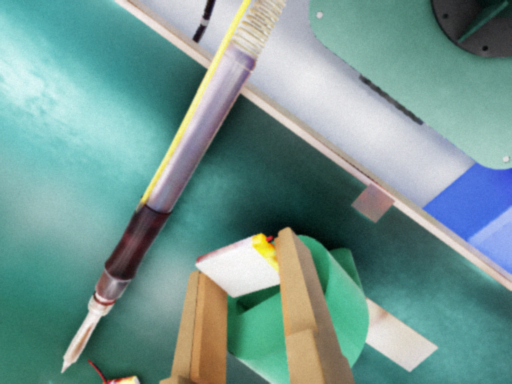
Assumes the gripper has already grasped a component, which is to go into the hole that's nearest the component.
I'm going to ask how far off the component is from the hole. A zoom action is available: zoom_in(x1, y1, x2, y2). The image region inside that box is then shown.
zoom_in(190, 230, 340, 380)
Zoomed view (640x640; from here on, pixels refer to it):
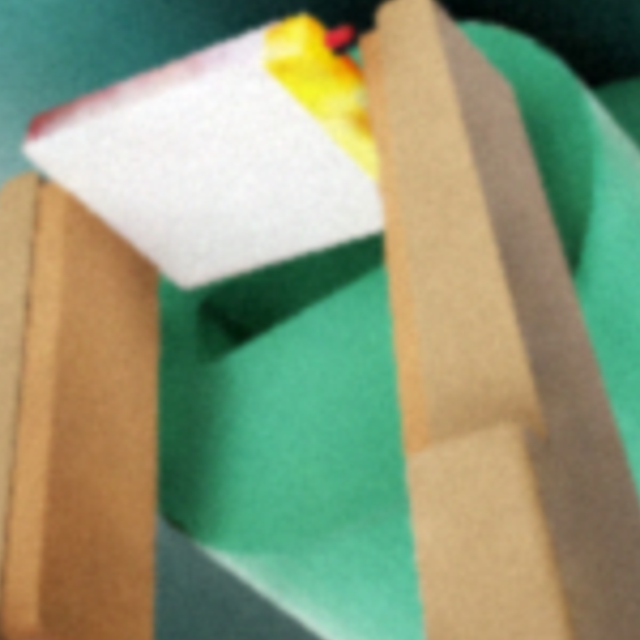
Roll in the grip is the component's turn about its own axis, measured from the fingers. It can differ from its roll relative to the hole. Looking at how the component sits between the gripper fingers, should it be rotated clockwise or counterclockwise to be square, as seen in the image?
Counterclockwise
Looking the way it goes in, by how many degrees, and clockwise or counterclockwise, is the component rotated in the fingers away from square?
It's rotated 6.9° clockwise away from square.
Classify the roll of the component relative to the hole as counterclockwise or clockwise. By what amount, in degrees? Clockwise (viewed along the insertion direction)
13.6 degrees clockwise
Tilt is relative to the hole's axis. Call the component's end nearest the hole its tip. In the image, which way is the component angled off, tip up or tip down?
Tip down
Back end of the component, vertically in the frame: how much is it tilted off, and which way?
3.4°, up
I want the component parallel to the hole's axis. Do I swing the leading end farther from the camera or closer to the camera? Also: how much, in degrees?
1.4 degrees closer
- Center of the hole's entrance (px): (338, 253)
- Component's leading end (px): (318, 238)
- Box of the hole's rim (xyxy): [196, 140, 496, 364]
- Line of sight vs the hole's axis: 51.6 degrees
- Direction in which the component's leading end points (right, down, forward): [0.55, 0.71, 0.44]
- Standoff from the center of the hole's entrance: 2.5 mm
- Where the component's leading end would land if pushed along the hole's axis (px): (336, 255)
